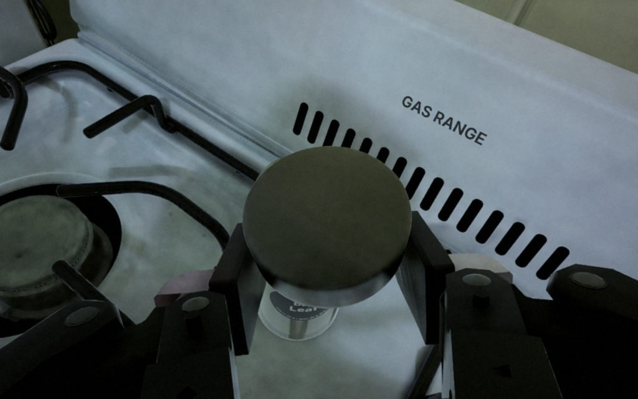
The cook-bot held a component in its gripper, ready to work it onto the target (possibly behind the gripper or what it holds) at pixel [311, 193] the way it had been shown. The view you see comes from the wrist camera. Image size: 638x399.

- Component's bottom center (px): [328, 234]
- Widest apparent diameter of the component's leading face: 153 px
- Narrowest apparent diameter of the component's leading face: 134 px
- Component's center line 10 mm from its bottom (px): [326, 216]
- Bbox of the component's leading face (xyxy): [253, 174, 405, 309]
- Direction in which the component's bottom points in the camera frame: [0.06, 0.56, 0.83]
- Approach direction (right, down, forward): [-0.10, 0.60, 0.80]
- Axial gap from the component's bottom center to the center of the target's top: 5.3 mm
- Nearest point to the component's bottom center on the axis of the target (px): [312, 183]
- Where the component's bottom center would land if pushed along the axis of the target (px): [326, 243]
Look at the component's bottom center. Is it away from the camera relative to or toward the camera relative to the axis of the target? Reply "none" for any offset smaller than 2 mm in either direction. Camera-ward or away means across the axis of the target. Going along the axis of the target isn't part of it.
Toward
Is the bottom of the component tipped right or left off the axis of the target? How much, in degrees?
9° right
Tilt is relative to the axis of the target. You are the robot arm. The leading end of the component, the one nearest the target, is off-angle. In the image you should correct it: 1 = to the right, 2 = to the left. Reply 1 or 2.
2
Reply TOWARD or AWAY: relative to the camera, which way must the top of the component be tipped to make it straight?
AWAY
